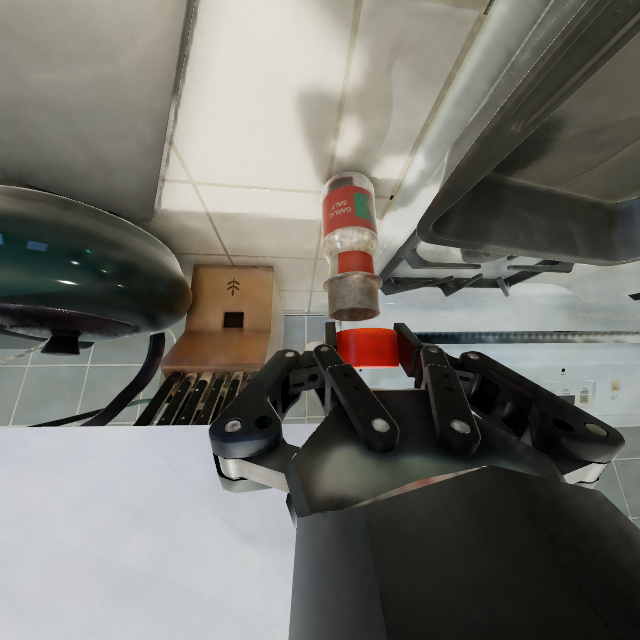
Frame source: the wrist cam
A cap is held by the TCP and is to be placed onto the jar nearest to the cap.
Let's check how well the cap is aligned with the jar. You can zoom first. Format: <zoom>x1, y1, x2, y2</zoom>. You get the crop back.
<zoom>300, 260, 450, 410</zoom>
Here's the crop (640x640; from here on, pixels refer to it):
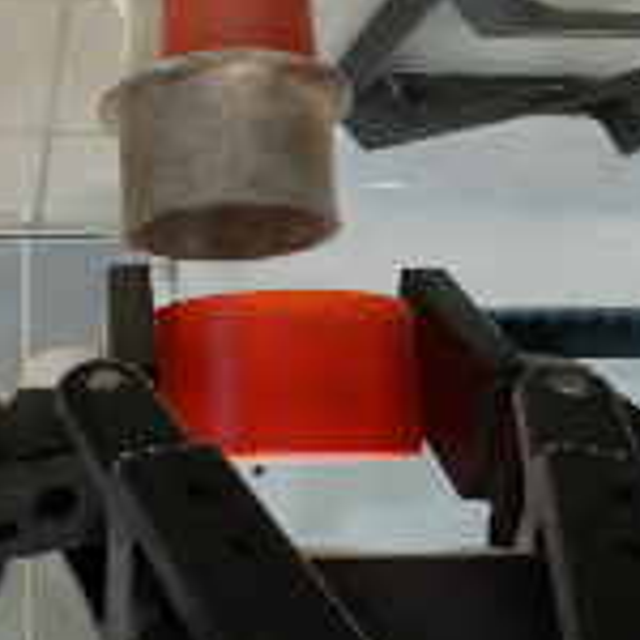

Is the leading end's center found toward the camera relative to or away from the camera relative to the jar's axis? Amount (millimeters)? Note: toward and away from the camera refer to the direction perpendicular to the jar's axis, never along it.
Hard to tell from this view: probably between 9.0 mm toward and 3.0 mm away. I'd look again from closer, or from another side.

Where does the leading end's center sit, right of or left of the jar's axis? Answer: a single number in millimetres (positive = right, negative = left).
6.7

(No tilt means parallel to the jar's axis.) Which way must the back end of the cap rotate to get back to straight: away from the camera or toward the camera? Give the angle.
Toward the camera, 2°
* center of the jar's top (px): [230, 235]
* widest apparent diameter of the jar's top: 220 px
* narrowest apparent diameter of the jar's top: 62 px
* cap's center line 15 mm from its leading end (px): [280, 406]
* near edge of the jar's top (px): [225, 201]
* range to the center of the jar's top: 17.5 cm
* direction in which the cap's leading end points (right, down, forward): [-0.01, -0.97, 0.24]
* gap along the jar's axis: 15.0 mm
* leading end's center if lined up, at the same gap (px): [235, 320]
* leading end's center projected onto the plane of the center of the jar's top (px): [269, 227]
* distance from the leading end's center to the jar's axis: 7.5 mm
